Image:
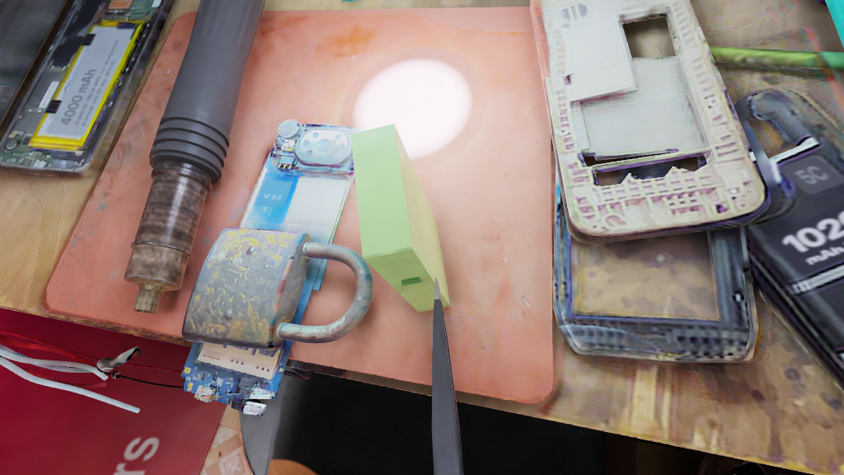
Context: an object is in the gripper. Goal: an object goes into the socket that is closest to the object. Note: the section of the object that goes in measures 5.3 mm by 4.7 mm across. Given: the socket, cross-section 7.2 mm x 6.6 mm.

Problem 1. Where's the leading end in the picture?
(436, 279)
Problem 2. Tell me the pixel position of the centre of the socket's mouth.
(410, 281)
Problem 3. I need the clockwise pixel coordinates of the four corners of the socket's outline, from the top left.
(397, 280), (419, 276), (423, 282), (402, 286)
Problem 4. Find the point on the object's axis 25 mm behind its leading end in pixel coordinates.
(441, 359)
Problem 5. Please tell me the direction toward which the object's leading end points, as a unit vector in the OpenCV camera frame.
[-0.04, -0.92, 0.40]
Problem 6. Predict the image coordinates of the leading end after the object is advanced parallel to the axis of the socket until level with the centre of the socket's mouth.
(436, 276)
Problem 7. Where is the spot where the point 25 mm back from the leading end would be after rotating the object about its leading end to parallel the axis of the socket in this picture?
(449, 358)
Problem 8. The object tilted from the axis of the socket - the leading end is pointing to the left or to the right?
right
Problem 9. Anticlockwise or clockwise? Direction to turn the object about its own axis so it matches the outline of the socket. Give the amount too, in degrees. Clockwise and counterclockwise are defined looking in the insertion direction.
Hard to tell from this view: probably between 25.0 degrees clockwise and 4.0 degrees anticlockwise. I'd look again from closer, or from another side.
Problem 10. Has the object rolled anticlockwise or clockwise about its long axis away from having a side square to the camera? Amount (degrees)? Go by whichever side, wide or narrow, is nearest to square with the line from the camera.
Unclear from this view: probably between 10.0 degrees clockwise and 19.0 degrees anticlockwise. A closer look or another angle would help.
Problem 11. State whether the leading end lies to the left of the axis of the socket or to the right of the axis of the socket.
right
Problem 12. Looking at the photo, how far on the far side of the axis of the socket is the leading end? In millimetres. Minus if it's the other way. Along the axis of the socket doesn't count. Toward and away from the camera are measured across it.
-1.5
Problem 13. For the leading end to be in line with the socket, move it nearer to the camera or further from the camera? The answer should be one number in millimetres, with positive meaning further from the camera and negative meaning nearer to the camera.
1.5
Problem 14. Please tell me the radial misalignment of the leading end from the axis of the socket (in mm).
8.6
